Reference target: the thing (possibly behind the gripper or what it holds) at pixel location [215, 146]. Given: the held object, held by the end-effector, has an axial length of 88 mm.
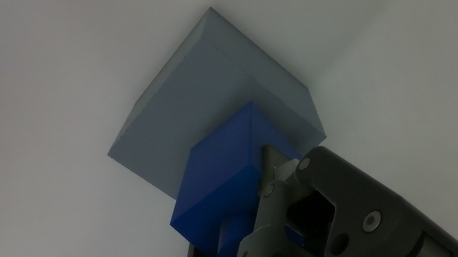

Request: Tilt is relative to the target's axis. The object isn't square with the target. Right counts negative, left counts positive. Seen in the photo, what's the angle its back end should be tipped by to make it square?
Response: -2°
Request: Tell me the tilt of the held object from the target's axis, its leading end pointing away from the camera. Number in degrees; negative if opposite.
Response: 1
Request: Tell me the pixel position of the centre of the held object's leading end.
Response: x=246, y=153
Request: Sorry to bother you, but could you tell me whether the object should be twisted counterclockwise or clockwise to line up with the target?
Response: Counterclockwise
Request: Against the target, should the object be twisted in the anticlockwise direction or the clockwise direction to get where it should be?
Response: anticlockwise
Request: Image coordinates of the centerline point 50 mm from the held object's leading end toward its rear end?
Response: x=245, y=203
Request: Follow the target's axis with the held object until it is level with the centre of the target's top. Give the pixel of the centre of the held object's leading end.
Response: x=246, y=145
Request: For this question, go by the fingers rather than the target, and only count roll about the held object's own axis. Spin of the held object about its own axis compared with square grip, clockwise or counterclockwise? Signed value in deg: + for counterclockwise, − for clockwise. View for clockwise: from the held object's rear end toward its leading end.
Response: -9
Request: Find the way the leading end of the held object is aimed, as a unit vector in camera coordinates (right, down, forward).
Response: [0.03, -0.45, 0.89]
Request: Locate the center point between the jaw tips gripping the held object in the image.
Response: x=245, y=192
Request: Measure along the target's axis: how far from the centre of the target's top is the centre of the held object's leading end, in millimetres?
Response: 9.3 mm
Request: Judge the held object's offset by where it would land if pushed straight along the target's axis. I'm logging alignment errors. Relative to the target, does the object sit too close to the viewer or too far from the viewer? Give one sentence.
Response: It sits too close to the viewer.
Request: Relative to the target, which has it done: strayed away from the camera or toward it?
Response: toward
